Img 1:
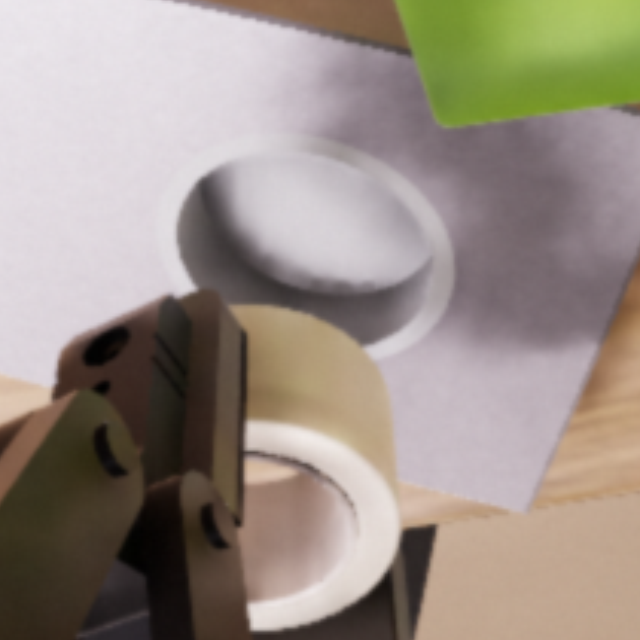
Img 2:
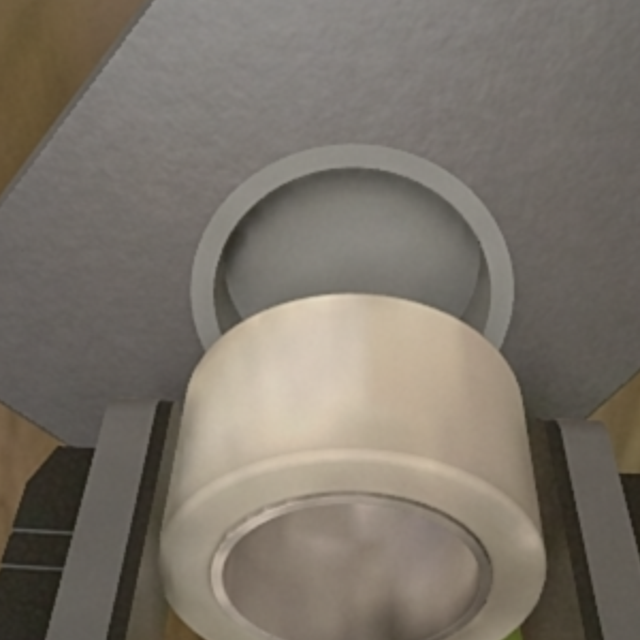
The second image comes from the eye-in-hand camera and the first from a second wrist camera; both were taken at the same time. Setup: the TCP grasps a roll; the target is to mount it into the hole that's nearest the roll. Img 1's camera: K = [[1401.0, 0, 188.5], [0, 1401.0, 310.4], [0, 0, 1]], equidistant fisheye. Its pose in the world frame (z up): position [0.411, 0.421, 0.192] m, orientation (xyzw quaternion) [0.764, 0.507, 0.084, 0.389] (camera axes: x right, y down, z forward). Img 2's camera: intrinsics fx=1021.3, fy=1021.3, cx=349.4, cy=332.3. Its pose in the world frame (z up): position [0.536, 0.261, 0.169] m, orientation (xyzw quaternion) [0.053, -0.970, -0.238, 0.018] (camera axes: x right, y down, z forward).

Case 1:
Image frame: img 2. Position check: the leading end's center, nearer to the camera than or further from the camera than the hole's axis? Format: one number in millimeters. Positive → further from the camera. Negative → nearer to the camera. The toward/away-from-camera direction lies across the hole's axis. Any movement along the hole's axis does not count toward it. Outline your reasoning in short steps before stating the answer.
Img 2: leading end at [353, 418], hole at [352, 300]
Img 1: leading end at [249, 415], hole at [302, 256]
Let g be the gap along the axis, d the offset away from img 2's camera, and s the offset to the right in img 2
s ≈ -0.2 mm
In img 2 it looks 14.0 mm out along the axis: 0.44 g + 0.9 d = 14.0
In img 1 it looks 23.3 mm out along the axis: 0.69 g - 0.53 d - 0.5 s = 23.3
Solving: g = 33.1 mm, d = -0.6 mm
=> -0.6
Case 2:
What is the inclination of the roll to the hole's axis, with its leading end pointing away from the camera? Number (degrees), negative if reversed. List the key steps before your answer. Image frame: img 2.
If it were straight, the roll would be seen about 32° from end-on
It's seen about 47° from end-on
Its rear end leans 47 - 32 = 15° further from the camera, so its leading end points nearer to the camera
=> -15
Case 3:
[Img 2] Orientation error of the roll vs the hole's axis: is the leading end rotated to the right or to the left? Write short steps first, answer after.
Leading end at [353, 418]
20 mm back along its center line: [351, 559]
If it were straight, that would be at [356, 524]
The difference has a component of 5.4 px to the left
At about 9.75 px/mm, that's 5.4 / 9.75 = 0.6 mm
Its rear end leans asin(0.6 / 20) = 2° that way, so its leading end points to the right
=> Right
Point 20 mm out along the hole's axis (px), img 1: [273, 346]
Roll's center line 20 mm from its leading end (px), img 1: [246, 518]
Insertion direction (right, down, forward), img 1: [0.27, -0.68, 0.68]
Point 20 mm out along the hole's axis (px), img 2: [354, 367]
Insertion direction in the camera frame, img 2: [-0.01, -0.46, 0.89]
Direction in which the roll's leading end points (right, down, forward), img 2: [0.01, -0.67, 0.74]
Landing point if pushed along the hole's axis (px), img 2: [350, 296]
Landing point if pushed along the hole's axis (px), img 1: [300, 258]
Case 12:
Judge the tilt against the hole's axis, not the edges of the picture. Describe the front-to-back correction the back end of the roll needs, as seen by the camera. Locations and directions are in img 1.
Leaning away from the camera
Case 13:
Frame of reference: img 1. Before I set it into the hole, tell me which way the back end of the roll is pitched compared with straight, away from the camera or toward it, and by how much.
Toward the camera by 10°
